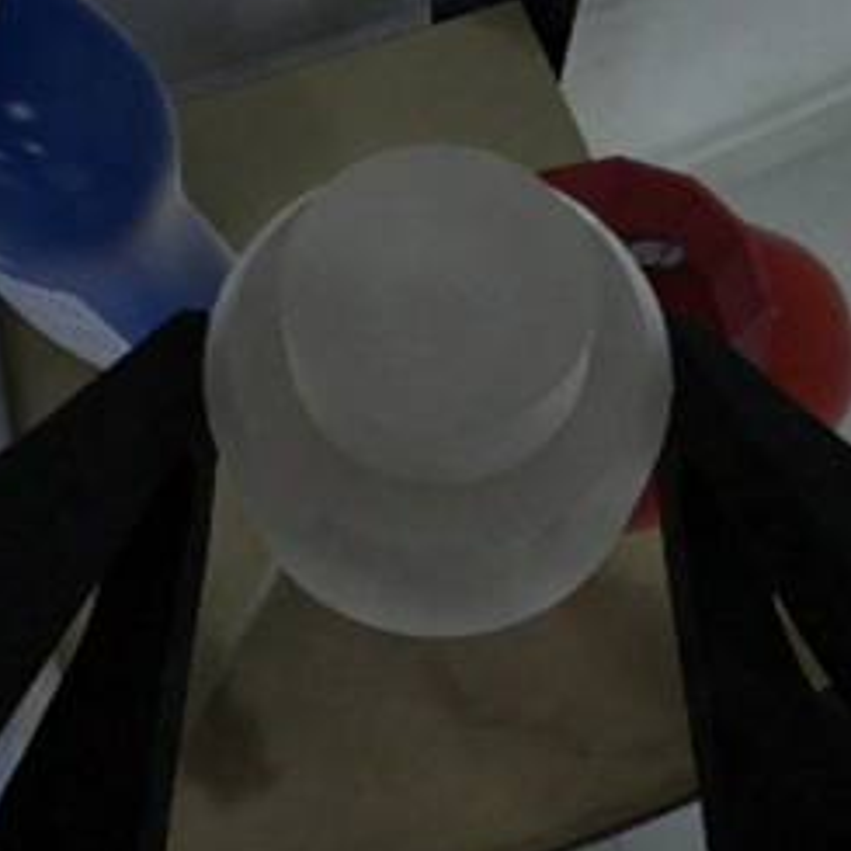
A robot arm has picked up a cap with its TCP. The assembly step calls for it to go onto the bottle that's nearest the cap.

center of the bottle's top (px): (619, 304)
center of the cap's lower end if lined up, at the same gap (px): (633, 281)

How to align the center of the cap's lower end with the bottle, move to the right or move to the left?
right

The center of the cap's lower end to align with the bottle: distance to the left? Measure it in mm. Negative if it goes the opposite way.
-22.2
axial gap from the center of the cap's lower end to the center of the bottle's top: 10.2 mm
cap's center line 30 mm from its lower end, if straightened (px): (437, 371)

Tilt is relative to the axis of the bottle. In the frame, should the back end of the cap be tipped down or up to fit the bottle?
down

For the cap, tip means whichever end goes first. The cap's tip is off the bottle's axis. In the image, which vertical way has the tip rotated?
Down
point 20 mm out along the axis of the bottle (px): (650, 254)
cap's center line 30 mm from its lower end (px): (435, 297)

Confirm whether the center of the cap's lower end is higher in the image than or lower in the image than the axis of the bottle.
lower
